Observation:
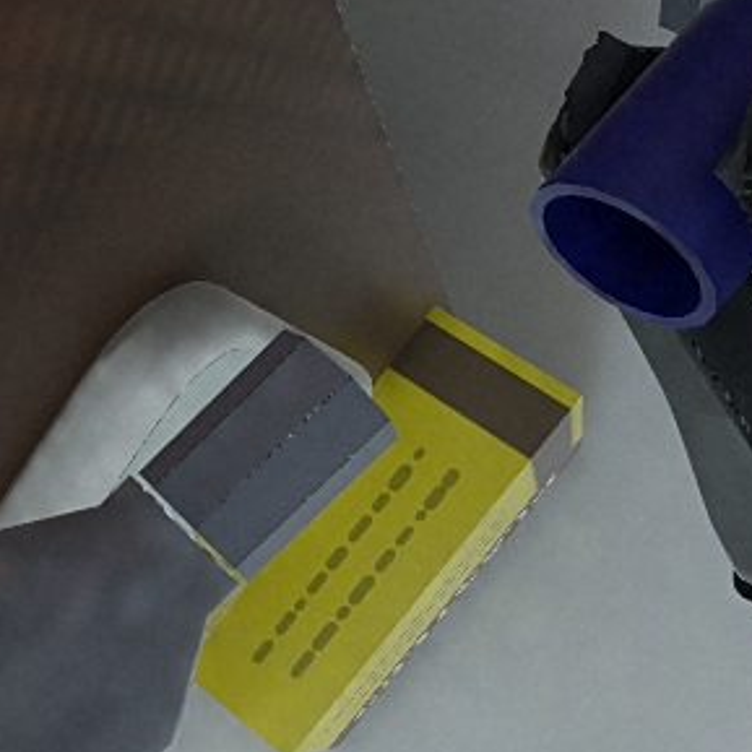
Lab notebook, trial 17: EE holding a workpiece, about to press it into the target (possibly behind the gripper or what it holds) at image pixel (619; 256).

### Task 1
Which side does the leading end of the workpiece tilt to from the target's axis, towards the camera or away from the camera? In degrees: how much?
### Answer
6° towards
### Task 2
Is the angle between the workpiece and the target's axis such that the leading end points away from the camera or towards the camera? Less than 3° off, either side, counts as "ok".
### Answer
towards
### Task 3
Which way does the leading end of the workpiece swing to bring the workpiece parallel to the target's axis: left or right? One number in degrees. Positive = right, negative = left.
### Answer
-3
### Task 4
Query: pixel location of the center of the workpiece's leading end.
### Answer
(340, 382)
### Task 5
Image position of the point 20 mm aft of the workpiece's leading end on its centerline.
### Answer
(178, 540)
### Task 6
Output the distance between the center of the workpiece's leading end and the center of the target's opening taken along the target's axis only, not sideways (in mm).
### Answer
23.5
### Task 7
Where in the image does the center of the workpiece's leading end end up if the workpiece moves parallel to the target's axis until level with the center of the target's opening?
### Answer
(520, 187)
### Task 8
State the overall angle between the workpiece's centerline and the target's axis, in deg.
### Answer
7
